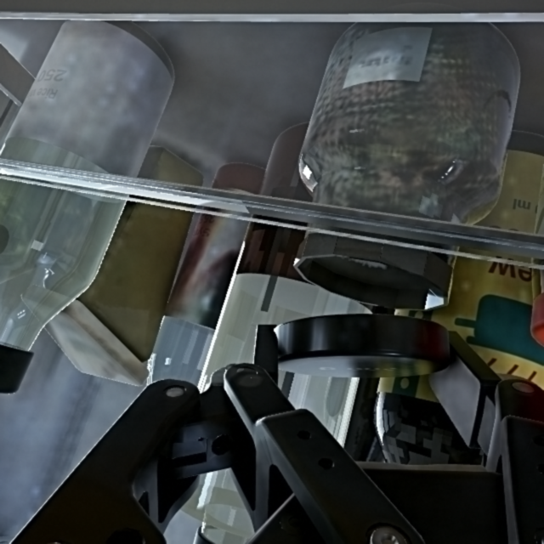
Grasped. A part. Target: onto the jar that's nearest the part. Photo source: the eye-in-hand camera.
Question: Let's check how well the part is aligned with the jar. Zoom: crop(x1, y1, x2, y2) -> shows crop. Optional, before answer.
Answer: crop(210, 160, 540, 490)
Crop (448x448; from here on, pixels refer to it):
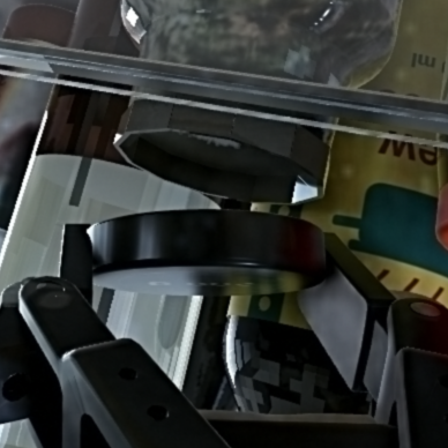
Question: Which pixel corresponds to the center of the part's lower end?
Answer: (200, 235)
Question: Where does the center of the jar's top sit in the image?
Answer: (214, 171)
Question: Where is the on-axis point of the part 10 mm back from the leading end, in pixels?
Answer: (201, 275)
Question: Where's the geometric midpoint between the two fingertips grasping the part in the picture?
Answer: (192, 256)
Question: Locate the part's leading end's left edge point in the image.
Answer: (85, 235)
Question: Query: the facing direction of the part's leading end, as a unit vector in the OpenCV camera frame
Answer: [0.03, -0.95, 0.32]
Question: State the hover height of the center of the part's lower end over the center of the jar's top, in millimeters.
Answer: 15
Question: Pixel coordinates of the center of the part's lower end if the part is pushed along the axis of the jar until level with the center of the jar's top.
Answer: (214, 179)
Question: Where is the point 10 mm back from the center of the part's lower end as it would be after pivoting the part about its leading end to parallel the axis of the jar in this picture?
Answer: (190, 274)
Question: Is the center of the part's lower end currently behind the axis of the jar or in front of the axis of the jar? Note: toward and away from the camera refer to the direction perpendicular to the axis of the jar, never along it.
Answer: behind
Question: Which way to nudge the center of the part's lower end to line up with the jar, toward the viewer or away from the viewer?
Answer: toward
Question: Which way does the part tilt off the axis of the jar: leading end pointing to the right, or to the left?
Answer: left
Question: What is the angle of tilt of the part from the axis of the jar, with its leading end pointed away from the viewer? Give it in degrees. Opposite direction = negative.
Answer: 2
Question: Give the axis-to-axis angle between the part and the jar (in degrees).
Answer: 15
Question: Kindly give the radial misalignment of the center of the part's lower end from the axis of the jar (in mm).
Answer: 8
